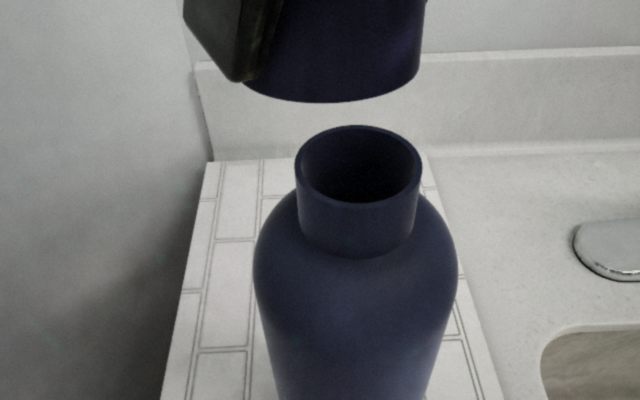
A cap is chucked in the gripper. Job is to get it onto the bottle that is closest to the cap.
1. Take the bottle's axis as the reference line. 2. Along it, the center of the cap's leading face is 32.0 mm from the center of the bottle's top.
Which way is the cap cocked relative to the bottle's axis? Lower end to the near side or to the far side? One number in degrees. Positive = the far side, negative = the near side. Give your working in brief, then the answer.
If it were straight, the cap would be seen about 61° from end-on
It's seen about 70° from end-on
Its rear end leans 70 - 61 = 9° to the far side, so its lower end points to the near side
Answer: -9

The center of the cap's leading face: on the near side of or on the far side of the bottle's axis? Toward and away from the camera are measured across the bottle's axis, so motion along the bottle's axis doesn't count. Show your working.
Lower end at [326, 66], bottle at [357, 162]
Gap along the axis ≈ 32.0 mm
Pushed straight on, it lands at [329, 169]
Its miss has a component of 7.1 px to the near side
Scale that way ≈ 2.31 px/mm
Offset = 7.1 / 2.31 = 3.1 mm
Answer: near side
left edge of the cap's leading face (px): [237, 67]
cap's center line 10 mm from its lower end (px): [325, 22]
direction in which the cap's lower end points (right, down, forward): [0.03, 0.81, 0.59]
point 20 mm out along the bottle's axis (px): [359, 103]
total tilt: 9°
